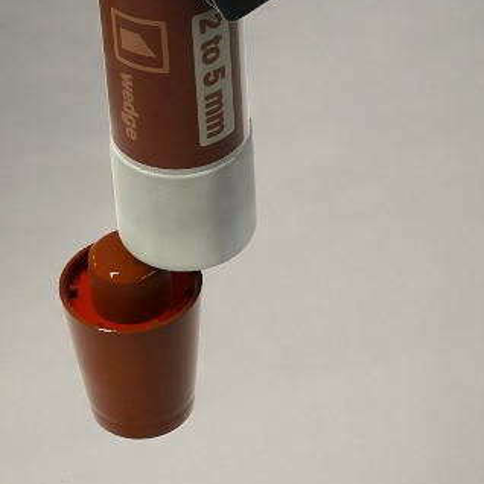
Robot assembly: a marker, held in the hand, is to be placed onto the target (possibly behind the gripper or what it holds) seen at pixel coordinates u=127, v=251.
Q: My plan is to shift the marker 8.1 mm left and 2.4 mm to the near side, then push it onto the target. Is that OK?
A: Yes. It's already straight, so go ahead.
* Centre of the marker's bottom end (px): (187, 224)
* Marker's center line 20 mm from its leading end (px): (178, 107)
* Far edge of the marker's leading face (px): (182, 177)
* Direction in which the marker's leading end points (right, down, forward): [0.06, 0.72, 0.70]
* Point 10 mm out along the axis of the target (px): (120, 193)
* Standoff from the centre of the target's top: 1.4 mm
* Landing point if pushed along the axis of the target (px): (188, 232)
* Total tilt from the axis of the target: 1°
